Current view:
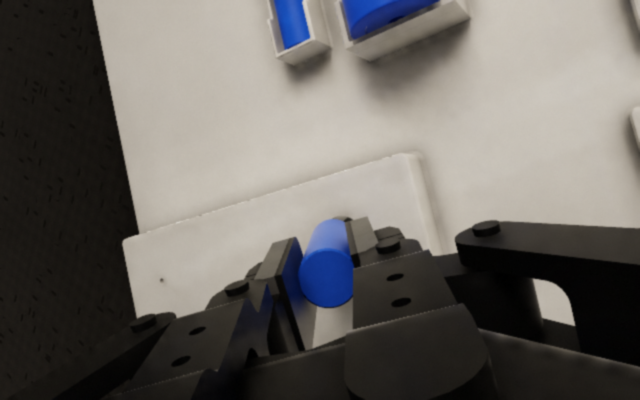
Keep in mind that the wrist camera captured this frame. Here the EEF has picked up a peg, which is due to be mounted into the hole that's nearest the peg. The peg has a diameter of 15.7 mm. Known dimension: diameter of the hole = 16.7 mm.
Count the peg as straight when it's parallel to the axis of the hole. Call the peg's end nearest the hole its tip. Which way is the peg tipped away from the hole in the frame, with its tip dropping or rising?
rising

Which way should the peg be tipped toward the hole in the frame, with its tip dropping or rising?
dropping

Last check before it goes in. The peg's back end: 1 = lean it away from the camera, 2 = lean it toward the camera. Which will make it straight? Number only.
1

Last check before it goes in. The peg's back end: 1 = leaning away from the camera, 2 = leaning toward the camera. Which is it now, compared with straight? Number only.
2
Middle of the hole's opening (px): (342, 239)
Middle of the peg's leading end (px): (333, 240)
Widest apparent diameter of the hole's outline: 46 px
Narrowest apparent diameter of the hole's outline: 40 px
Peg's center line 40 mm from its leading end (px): (329, 269)
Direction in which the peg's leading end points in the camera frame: [0.05, -0.12, 0.99]
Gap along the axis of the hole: 6.4 mm
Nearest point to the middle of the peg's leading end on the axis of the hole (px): (333, 241)
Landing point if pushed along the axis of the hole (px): (341, 238)
